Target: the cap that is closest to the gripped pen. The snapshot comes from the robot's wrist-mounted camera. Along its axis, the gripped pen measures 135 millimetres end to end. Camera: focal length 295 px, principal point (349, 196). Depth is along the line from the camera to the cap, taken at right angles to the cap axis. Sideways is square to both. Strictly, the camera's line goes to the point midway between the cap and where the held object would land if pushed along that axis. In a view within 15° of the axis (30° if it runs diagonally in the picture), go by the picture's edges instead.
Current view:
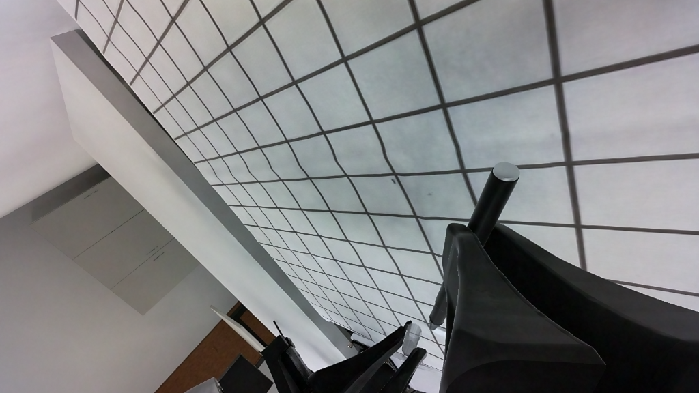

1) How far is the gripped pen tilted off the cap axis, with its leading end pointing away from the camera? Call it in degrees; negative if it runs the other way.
-1

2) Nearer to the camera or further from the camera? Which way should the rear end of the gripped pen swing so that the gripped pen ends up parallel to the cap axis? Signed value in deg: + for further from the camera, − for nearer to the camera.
-1
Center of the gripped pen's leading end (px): (432, 327)
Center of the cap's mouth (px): (414, 331)
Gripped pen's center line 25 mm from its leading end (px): (439, 312)
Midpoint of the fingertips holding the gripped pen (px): (472, 241)
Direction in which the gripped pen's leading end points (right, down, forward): [0.04, 0.68, 0.73]
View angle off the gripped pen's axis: 22 degrees
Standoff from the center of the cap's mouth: 6.8 mm
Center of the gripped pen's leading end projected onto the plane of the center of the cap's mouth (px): (430, 331)
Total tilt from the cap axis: 1 degree
